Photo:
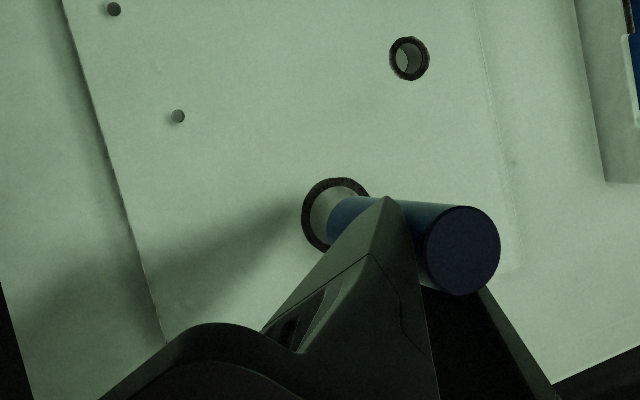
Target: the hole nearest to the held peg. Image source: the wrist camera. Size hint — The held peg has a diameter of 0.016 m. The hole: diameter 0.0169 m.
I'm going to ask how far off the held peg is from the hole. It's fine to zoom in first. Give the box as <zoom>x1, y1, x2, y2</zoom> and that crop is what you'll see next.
<zoom>260, 100, 510, 350</zoom>
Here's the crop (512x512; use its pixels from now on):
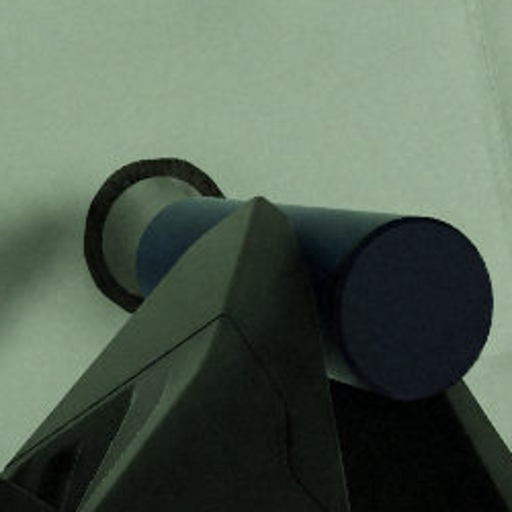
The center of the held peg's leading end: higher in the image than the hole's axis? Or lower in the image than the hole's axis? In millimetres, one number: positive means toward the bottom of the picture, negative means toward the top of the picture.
+1.5
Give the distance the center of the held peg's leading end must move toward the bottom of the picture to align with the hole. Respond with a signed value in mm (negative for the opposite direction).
-1.5
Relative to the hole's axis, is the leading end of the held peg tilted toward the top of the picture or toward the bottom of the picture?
down
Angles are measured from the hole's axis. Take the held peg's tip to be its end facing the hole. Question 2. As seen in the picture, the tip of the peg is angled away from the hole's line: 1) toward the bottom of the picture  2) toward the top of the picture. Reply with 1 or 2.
1
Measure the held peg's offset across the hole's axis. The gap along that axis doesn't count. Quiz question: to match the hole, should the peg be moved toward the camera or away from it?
Away from it
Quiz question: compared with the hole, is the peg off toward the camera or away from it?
Toward it
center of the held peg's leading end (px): (196, 262)
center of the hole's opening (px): (161, 238)
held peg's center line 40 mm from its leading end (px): (363, 297)
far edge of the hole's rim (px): (215, 256)
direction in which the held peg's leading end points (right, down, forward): [-0.33, -0.04, 0.94]
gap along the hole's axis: 23.4 mm
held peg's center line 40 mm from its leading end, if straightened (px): (361, 317)
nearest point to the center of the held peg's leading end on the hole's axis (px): (230, 260)
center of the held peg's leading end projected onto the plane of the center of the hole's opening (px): (131, 240)
